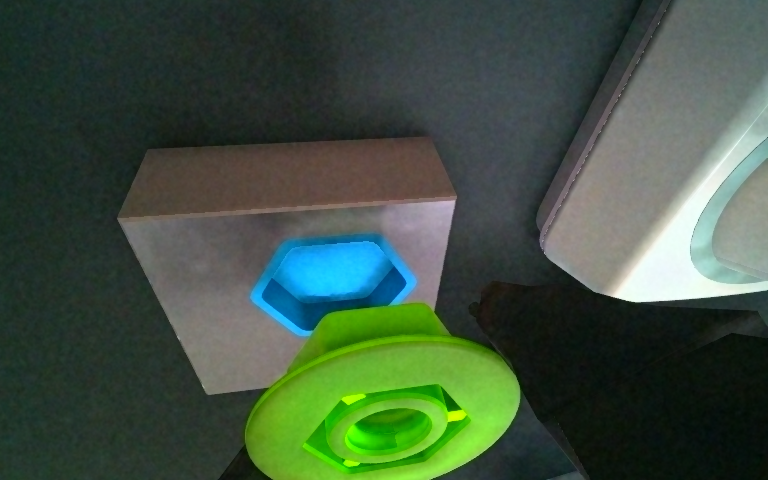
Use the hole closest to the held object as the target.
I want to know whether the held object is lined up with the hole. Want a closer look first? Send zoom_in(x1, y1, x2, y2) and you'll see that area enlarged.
zoom_in(160, 70, 550, 460)
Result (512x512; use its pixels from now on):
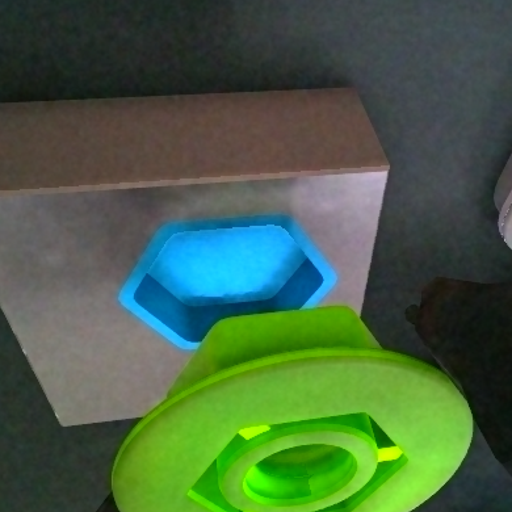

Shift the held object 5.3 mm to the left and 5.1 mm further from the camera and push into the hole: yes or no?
No. Swing the held object's tail end 6° further from the camera, pivoting on its leading end. Then make that move, and guide it straight in.
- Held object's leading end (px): (282, 380)
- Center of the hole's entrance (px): (230, 289)
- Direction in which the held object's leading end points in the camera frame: [-0.17, -0.61, 0.78]
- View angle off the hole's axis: 50°
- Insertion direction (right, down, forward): [-0.15, -0.68, 0.71]
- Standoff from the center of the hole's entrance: 19.1 mm
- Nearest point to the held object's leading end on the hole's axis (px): (242, 408)
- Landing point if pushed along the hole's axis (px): (264, 260)
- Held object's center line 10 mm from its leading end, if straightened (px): (296, 464)
